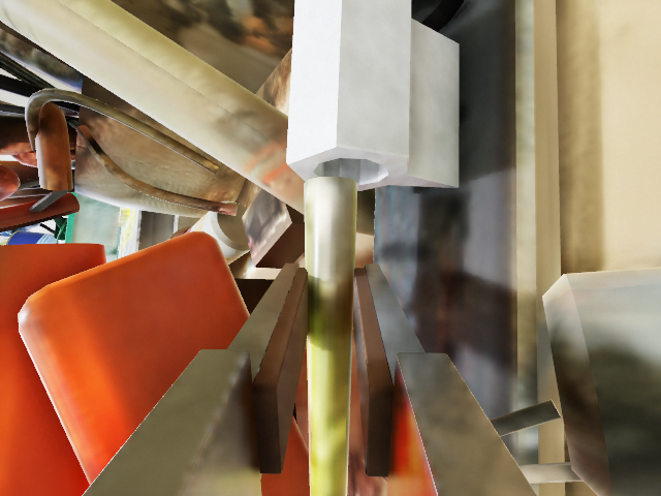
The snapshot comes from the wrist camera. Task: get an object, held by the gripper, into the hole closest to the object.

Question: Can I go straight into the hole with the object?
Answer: Not yet. Swing the object's tail end 4° to the near side, pivoting on its leading end. Move the object 5.2 mm right and 2.6 mm to the near side. Then push it straight in.
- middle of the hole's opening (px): (350, 173)
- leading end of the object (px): (330, 183)
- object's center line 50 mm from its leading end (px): (329, 372)
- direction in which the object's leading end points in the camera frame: [0.01, -1.00, 0.03]
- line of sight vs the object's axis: 77°
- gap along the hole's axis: 2.2 mm
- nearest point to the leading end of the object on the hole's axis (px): (350, 181)
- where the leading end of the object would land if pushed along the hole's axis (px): (331, 175)
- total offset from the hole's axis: 5.8 mm
